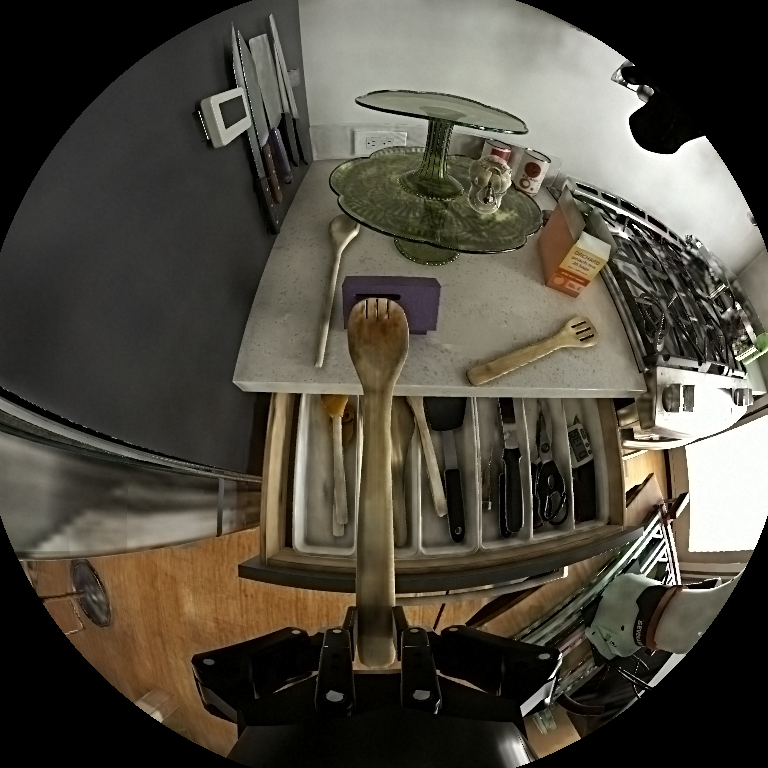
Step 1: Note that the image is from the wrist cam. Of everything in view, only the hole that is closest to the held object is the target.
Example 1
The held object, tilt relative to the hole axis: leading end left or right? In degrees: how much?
left, 1°
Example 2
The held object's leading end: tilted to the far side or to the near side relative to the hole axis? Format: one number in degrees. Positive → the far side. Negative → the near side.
-22
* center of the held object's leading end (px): x=377, y=298
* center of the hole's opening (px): x=377, y=297
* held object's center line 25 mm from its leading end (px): x=376, y=316
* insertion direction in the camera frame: [-0.01, -0.60, 0.80]
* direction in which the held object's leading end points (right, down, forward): [-0.01, -0.85, 0.52]
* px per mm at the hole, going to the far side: 0.9
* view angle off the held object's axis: 41°
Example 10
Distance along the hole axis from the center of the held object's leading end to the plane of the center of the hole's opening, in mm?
Hard to tell at this size: about 0 to 19 mm. A closer look would help.
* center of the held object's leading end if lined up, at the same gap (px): x=377, y=298
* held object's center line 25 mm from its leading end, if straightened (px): x=376, y=307
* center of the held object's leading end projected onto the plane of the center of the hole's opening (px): x=377, y=297
